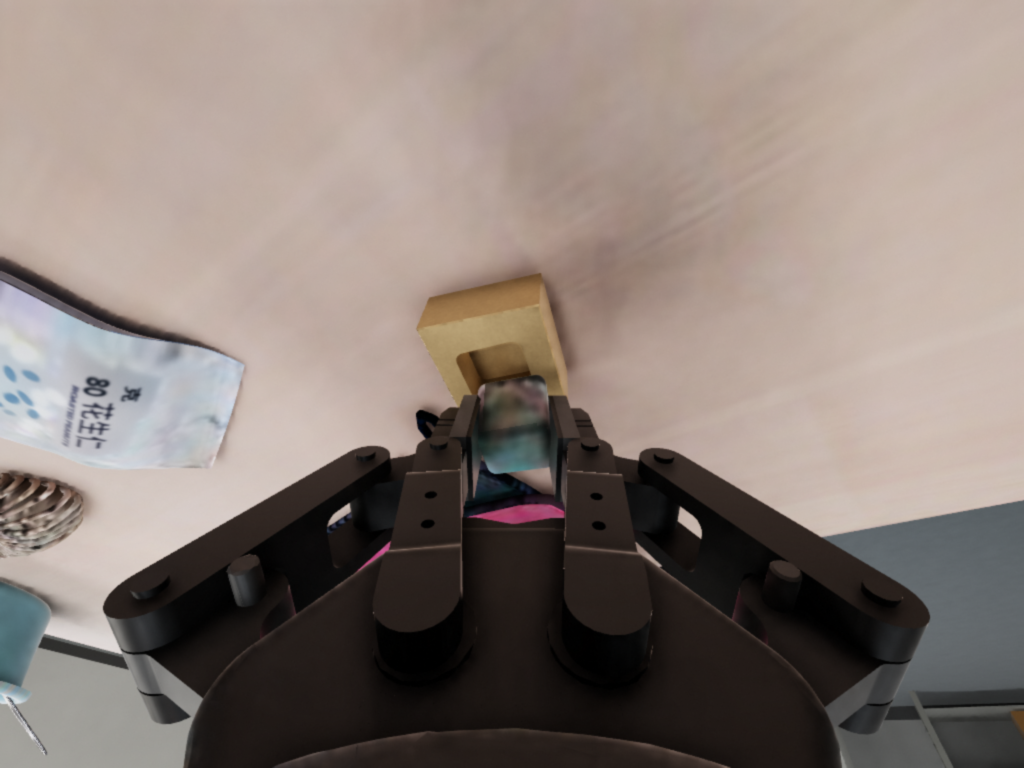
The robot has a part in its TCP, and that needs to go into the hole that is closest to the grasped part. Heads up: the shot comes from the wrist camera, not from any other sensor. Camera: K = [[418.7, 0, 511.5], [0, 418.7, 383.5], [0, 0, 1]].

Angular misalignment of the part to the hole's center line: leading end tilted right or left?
left
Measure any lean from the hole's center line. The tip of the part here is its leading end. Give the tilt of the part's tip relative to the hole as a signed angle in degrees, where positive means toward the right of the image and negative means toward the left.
-4°
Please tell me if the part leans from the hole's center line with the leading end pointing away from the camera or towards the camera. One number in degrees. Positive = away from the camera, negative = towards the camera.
-1
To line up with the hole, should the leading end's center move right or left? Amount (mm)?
9.2 mm left
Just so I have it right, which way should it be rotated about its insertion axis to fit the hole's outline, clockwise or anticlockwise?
Anticlockwise
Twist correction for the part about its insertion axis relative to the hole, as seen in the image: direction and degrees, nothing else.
counterclockwise 5°
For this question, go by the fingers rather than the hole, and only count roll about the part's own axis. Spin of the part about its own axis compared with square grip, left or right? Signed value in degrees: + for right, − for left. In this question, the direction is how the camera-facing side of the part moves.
-11
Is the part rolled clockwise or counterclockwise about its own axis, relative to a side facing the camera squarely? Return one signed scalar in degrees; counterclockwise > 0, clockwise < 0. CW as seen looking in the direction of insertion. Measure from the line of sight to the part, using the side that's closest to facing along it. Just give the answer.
11
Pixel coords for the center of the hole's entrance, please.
[496, 374]
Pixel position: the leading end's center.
[516, 399]
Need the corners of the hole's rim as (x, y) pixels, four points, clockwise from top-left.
[451, 352], [519, 340], [537, 394], [476, 403]
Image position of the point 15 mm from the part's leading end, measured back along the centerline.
[515, 429]
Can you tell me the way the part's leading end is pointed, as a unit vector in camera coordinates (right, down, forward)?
[0.01, -0.71, 0.71]
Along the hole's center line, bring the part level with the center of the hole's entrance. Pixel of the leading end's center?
[518, 376]
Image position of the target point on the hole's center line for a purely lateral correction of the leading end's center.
[492, 396]
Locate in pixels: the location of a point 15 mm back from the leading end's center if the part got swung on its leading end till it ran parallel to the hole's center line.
[513, 428]
